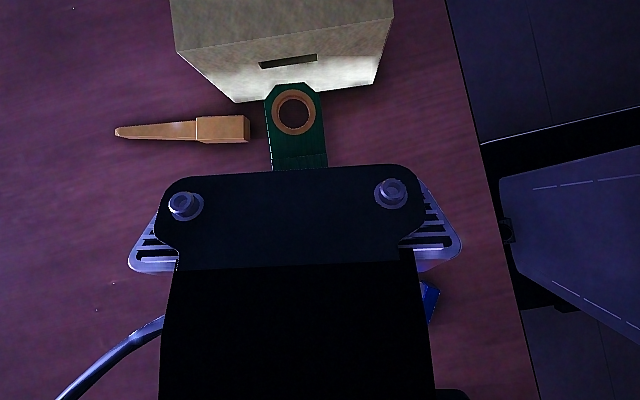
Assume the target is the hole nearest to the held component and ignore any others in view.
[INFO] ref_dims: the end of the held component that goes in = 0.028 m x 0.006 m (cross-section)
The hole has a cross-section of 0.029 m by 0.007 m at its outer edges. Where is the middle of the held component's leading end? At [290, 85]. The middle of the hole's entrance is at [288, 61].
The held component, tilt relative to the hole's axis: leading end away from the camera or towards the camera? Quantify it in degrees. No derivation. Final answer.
towards, 6 degrees
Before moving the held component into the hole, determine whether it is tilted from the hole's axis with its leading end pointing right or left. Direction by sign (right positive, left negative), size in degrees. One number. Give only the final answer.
-1
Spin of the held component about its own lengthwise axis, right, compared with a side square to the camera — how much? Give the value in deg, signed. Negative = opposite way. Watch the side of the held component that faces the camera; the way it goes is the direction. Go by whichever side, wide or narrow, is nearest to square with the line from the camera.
0
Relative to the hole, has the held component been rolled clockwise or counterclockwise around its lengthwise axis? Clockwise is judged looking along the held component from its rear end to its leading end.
clockwise
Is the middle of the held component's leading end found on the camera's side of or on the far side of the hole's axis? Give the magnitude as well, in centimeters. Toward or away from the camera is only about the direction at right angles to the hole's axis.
far side, 0.29 cm
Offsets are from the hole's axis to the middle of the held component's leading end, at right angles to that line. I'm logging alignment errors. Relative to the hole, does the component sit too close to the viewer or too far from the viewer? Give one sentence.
It sits too far from the viewer.
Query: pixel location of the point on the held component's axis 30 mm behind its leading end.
[297, 145]
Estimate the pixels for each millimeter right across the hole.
2.0
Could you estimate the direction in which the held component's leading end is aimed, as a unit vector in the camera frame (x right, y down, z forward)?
[-0.11, -0.98, -0.13]
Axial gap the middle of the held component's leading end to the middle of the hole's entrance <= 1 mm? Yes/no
no
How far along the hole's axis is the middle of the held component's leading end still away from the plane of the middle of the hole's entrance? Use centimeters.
1.02 cm
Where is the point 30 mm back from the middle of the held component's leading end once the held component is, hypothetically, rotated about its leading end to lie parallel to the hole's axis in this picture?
[297, 144]
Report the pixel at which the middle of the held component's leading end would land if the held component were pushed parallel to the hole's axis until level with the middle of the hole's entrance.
[287, 64]
